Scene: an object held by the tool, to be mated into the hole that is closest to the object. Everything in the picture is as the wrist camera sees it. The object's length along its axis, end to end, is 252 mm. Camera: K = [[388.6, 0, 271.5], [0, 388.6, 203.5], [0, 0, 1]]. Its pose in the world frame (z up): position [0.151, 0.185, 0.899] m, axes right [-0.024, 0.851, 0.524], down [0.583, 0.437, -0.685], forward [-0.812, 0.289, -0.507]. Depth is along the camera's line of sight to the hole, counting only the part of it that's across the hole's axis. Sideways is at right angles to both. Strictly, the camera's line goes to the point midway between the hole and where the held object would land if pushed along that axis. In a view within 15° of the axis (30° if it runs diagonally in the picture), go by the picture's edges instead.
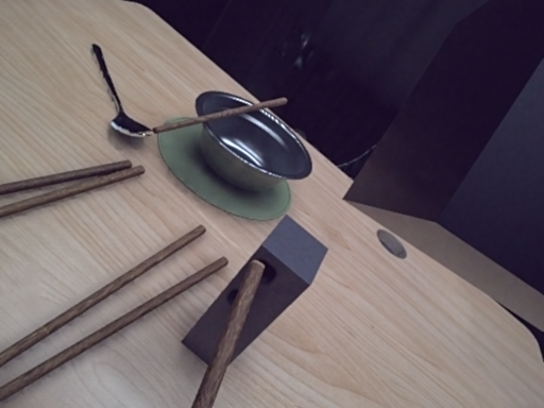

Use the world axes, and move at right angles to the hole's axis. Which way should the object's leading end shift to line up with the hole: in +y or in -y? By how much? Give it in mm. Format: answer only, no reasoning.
+y, 4 mm

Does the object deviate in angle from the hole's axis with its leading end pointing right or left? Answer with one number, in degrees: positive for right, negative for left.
-11.5

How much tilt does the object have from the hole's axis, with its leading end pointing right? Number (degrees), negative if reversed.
-11.5

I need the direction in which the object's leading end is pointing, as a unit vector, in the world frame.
[-0.98, 0.19, 0.12]

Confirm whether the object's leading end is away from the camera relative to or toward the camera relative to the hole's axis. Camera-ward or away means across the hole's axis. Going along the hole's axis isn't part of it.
toward

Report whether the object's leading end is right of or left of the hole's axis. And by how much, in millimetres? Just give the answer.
left, 5 mm

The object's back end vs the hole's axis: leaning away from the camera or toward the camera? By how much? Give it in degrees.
away, 7.5°
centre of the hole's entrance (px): [263, 271]
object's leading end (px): [256, 265]
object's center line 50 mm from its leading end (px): [222, 353]
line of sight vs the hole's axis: 39.0°
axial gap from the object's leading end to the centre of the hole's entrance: 6 mm
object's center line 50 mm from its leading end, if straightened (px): [206, 331]
